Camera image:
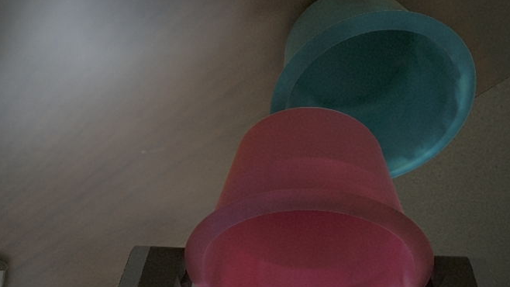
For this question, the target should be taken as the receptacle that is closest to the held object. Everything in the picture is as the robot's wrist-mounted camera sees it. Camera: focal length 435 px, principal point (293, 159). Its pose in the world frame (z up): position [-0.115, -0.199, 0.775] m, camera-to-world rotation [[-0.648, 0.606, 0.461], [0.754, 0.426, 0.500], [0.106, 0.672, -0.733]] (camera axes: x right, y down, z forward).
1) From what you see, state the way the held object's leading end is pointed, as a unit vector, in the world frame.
[-0.12, 0.08, -0.99]
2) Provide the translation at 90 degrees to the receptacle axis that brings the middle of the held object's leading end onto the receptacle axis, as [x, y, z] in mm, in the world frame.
[-26.2, 9.9, 0.0]
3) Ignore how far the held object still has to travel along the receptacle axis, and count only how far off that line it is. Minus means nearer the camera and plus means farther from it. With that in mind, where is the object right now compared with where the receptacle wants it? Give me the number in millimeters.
+5.8 mm
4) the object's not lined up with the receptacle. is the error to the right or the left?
to the left
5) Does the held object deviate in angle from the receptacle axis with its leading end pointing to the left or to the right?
right
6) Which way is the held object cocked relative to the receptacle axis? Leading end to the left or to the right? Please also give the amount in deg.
right, 8 deg
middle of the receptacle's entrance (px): (374, 113)
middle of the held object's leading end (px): (308, 162)
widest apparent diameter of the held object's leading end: 145 px
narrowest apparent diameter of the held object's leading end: 103 px
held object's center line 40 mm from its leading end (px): (307, 258)
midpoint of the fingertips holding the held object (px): (307, 258)
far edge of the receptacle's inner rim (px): (386, 173)
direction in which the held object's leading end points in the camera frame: [0.03, -0.70, 0.71]
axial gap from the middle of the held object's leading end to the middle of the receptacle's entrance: 9.0 mm
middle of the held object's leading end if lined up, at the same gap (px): (380, 129)
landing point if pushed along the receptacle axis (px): (305, 146)
